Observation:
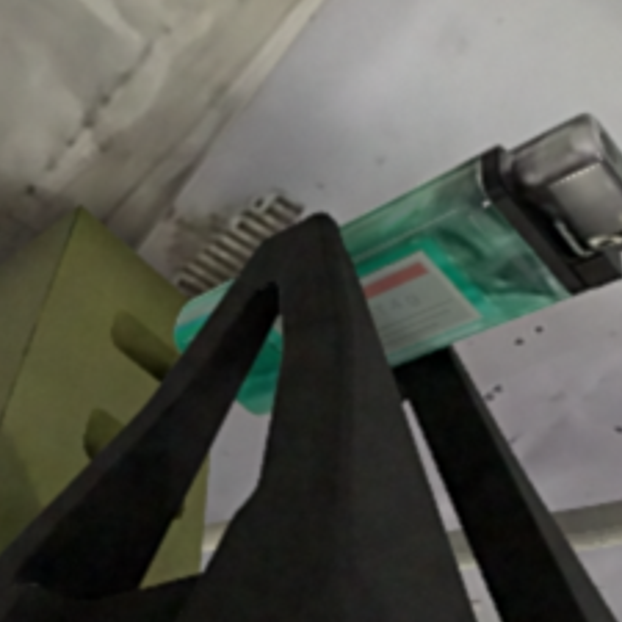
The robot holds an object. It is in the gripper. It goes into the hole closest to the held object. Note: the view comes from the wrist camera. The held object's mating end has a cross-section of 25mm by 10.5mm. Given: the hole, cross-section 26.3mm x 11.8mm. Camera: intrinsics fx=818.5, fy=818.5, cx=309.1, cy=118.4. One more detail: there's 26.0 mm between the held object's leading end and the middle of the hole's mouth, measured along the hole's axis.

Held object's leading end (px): (222,361)
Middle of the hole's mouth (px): (137,463)
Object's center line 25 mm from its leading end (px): (327,314)
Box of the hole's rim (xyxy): [83, 408, 186, 519]
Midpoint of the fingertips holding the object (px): (348,272)
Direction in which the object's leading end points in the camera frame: [-0.75, 0.45, 0.48]
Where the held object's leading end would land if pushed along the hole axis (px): (120,427)
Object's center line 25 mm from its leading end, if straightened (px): (330,290)
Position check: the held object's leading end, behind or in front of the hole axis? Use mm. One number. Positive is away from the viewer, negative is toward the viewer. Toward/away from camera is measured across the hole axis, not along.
0.4
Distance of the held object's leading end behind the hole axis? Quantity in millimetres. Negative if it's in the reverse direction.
0.4
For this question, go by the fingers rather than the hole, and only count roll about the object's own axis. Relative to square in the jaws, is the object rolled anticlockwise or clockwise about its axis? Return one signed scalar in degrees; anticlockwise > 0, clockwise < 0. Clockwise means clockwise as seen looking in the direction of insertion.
-6
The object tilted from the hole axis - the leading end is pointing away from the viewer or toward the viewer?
Away
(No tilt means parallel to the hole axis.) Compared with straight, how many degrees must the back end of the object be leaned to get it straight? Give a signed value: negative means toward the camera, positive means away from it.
+12°
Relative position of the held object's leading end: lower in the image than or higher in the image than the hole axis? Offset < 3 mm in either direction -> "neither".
Higher
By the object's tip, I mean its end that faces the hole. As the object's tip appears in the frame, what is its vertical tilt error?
Tip tilted up
